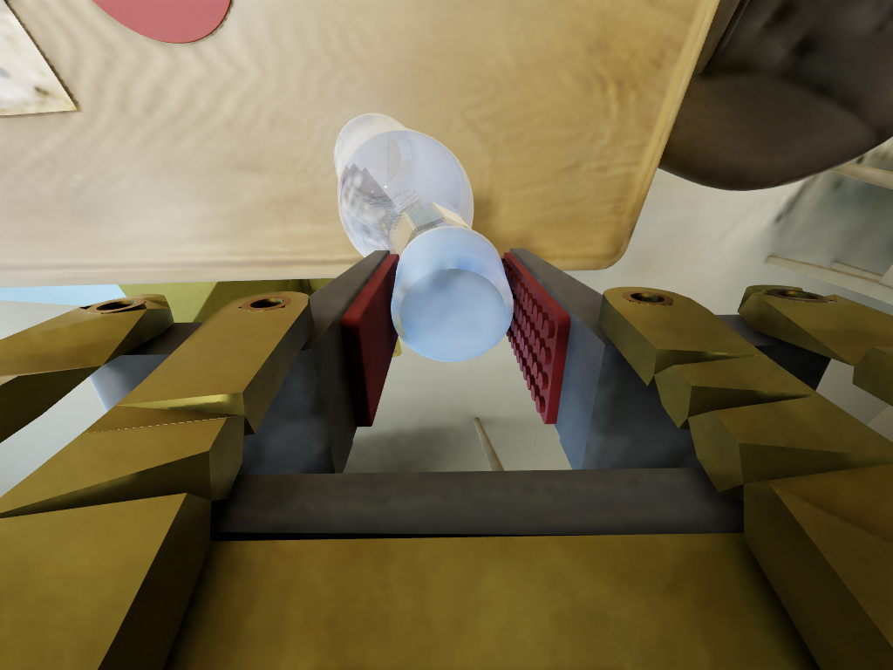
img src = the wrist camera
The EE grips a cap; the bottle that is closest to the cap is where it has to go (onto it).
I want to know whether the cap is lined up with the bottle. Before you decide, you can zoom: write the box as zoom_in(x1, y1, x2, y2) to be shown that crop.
zoom_in(370, 140, 530, 300)
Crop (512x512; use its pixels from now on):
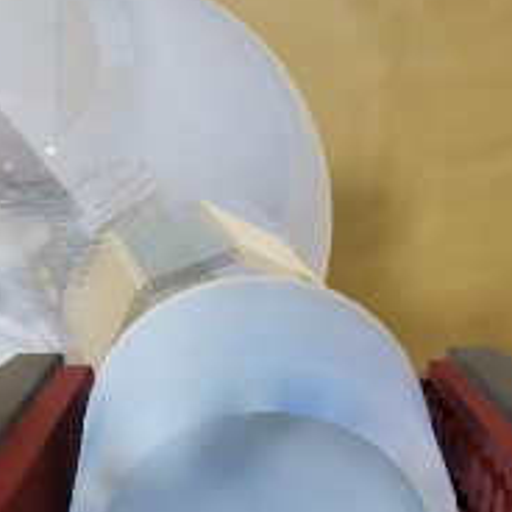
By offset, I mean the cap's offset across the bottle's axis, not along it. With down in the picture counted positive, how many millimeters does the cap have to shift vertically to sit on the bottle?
-1.8 mm
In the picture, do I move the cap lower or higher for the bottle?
Move it higher in the picture.
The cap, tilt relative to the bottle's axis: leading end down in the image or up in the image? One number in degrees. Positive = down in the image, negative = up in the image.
-1
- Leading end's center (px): (255, 439)
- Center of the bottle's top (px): (228, 380)
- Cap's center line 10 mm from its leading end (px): (259, 490)
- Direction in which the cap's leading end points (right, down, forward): [-0.02, -0.58, 0.81]
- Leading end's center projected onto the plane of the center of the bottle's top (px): (229, 397)
